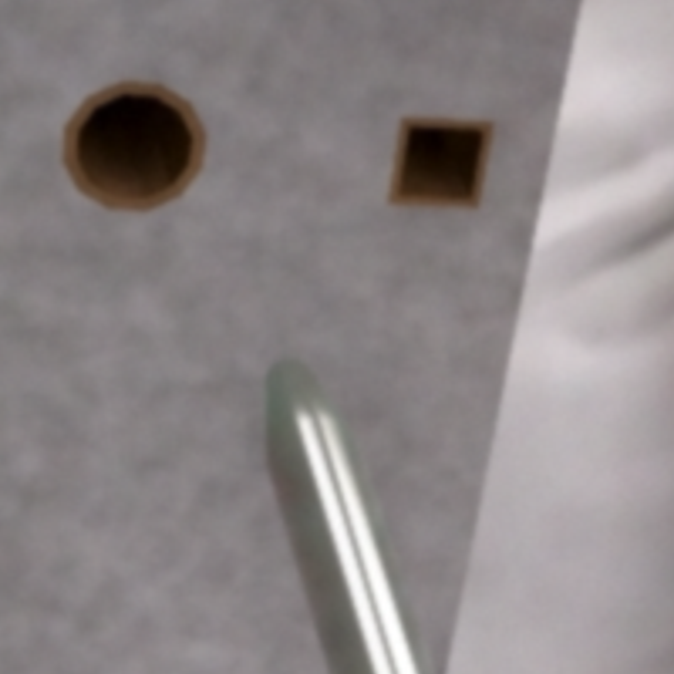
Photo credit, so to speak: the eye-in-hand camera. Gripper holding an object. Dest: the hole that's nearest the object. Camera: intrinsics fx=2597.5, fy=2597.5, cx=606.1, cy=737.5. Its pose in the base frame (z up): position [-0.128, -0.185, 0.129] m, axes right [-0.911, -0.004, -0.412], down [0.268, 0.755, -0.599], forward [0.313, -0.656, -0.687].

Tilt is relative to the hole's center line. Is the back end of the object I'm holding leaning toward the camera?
No.
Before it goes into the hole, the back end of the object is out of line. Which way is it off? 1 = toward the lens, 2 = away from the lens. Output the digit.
2
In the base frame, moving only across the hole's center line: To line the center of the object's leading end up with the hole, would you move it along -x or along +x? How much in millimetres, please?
3.9 mm +x
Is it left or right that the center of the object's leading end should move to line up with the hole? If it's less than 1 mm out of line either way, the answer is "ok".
Left
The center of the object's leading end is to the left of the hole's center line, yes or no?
No
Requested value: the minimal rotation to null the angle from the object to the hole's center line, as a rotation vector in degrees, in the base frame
[9, 3, 3]
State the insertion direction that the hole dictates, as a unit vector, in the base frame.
[0.31, -0.95, 0.00]
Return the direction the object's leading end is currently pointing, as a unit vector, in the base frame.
[0.24, -0.96, 0.16]
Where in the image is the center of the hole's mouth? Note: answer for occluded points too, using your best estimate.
[134, 147]
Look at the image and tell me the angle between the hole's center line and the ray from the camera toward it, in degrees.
29
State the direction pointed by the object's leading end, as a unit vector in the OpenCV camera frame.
[-0.28, -0.75, 0.59]
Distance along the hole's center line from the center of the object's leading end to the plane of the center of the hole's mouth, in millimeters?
28.5 mm
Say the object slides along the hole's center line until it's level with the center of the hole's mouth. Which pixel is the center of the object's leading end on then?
[201, 127]
